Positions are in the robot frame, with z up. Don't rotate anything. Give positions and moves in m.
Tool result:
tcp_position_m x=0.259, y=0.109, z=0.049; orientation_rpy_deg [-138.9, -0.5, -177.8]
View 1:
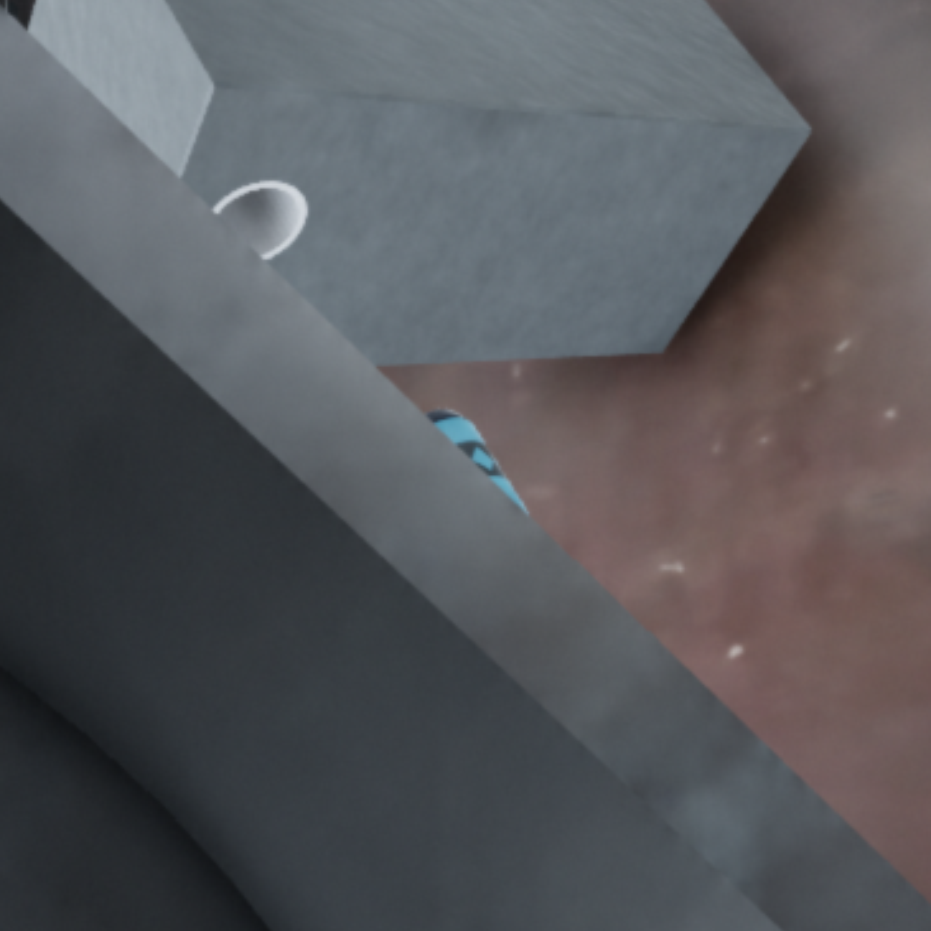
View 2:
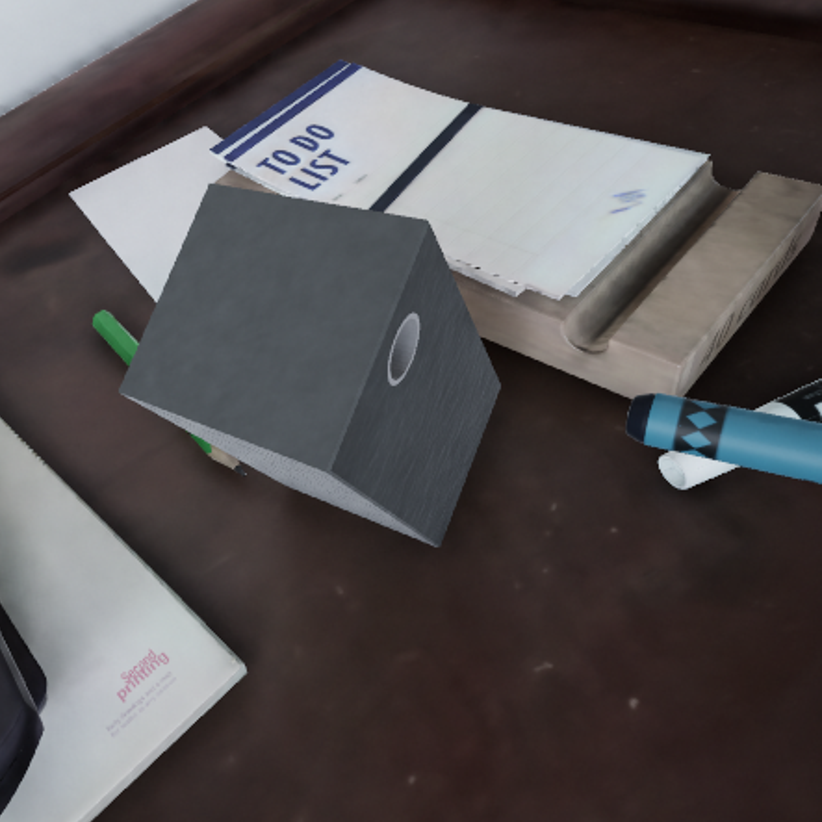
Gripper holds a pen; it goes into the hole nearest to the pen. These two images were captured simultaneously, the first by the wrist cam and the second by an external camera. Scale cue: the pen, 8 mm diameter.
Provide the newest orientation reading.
[-138.9, -0.5, -177.8]
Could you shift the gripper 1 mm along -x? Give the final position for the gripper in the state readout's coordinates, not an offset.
x=0.258, y=0.109, z=0.049
